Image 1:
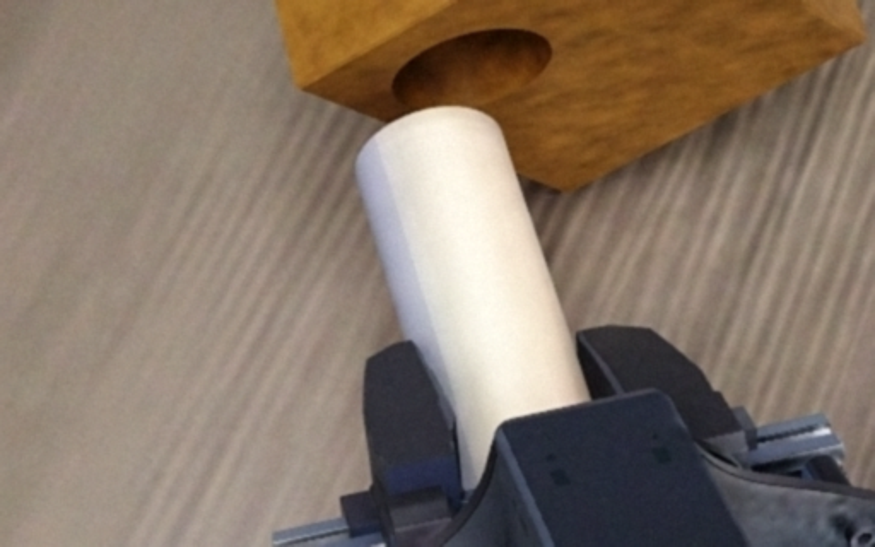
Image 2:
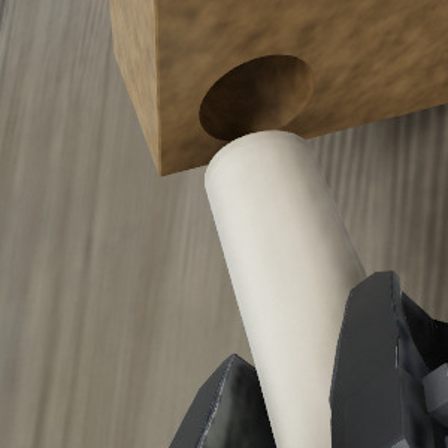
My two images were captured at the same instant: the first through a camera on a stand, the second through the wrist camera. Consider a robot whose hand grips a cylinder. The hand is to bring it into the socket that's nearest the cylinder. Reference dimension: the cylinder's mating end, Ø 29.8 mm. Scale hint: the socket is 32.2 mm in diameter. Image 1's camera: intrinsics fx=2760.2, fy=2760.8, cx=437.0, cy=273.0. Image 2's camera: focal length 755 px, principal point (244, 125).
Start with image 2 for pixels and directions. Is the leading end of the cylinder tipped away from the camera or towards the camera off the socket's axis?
away
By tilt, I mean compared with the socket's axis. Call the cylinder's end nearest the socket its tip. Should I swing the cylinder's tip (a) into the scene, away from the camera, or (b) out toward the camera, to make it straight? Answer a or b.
b
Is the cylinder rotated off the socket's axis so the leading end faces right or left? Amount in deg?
right, 4 deg
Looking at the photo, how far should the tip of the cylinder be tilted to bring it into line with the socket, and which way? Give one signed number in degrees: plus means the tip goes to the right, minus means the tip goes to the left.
-4°
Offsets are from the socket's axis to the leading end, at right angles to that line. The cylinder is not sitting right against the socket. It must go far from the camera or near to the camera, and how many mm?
Near to the camera, by 10 mm.
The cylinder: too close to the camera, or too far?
Too far
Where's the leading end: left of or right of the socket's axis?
left
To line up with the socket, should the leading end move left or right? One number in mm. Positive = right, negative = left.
8
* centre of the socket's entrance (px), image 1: (472, 71)
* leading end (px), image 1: (427, 151)
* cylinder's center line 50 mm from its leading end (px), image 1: (495, 367)
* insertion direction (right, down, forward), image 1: [-0.23, -0.90, 0.37]
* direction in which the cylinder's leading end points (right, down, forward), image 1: [-0.25, -0.82, 0.52]
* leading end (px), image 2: (259, 169)
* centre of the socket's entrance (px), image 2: (258, 100)
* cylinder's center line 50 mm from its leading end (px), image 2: (318, 338)
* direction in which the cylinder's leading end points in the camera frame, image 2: [-0.24, -0.68, 0.69]
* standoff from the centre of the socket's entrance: 13 mm
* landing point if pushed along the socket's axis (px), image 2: (242, 132)
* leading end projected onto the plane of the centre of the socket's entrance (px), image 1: (412, 93)
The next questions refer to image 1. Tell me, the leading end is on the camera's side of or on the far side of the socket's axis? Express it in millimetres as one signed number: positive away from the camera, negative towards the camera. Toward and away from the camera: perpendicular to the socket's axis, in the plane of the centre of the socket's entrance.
3
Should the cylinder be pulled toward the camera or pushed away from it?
pulled
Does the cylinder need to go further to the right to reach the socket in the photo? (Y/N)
Y
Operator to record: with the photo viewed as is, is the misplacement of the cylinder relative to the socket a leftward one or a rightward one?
Leftward
